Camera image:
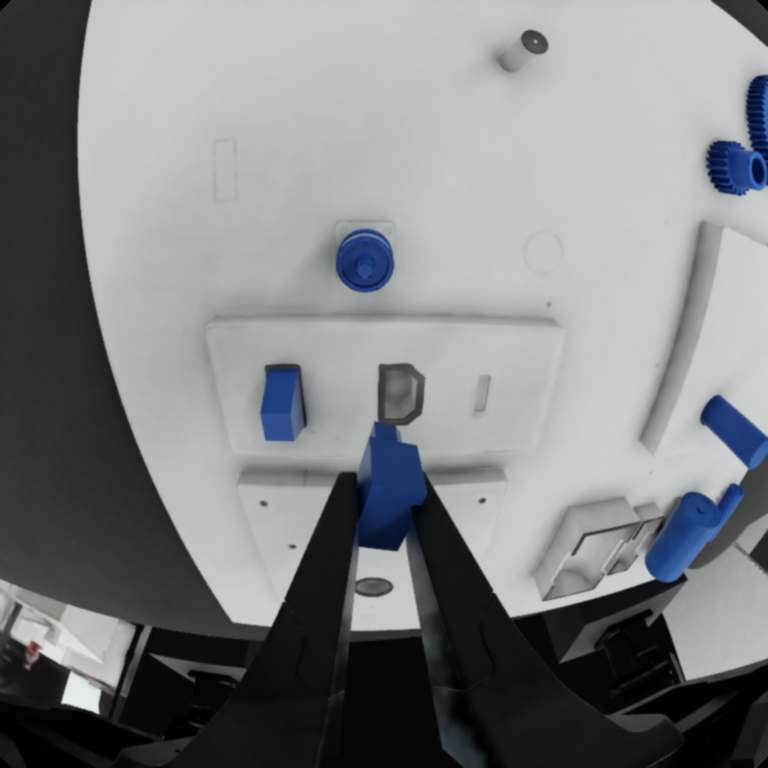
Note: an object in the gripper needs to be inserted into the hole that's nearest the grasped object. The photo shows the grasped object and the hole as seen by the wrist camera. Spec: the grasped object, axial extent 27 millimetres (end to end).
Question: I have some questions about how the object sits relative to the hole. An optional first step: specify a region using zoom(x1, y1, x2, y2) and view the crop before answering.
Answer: zoom(230, 290, 500, 560)
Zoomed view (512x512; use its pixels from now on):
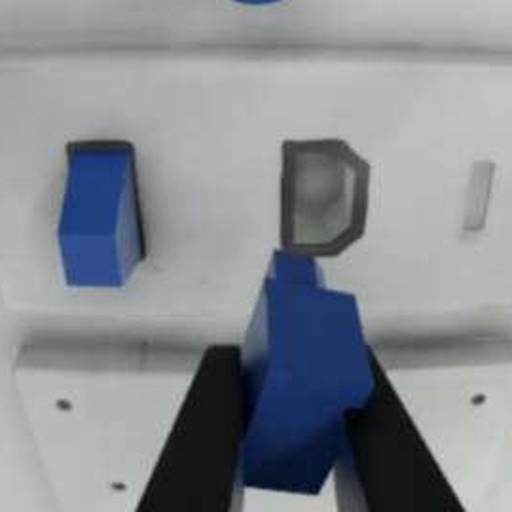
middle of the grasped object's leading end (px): (284, 299)
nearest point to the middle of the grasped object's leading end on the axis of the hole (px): (336, 278)
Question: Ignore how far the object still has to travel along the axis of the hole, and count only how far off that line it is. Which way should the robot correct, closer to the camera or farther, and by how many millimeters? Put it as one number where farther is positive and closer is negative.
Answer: -2.7 mm
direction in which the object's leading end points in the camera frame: [-0.06, -0.48, 0.88]
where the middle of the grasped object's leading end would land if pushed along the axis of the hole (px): (280, 219)
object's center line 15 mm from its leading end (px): (290, 370)
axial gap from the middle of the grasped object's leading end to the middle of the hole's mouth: 21.9 mm
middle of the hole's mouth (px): (324, 201)
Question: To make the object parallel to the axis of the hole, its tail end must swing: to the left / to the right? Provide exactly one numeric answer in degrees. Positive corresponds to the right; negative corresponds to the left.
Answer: -1
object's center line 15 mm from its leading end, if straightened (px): (288, 370)
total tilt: 1 degree
